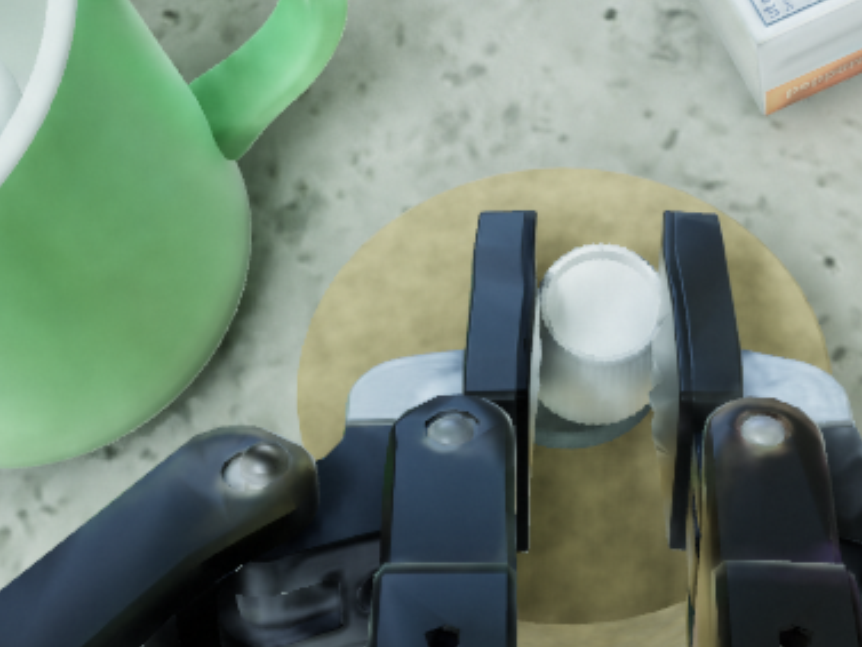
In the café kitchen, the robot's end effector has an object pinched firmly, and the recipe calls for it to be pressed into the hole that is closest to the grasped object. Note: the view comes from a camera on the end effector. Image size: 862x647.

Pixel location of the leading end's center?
(595,358)
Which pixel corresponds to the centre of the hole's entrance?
(569,367)
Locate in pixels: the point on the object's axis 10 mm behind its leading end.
(598,330)
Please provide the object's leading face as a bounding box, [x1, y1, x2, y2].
[524, 292, 666, 426]
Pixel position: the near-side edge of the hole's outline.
(564,434)
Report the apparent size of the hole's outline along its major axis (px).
152
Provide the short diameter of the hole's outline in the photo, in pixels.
127
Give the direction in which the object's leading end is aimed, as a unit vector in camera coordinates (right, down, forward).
[-0.08, 0.45, 0.89]
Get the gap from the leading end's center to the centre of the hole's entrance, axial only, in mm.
3.2
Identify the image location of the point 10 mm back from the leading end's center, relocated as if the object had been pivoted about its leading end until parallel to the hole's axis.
(598,313)
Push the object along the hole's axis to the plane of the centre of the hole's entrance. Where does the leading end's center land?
(594,371)
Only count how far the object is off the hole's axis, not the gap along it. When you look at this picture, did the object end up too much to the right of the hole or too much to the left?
right
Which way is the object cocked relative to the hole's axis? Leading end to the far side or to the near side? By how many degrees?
14° to the far side
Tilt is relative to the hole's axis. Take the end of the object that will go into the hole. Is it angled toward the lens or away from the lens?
Away from the lens
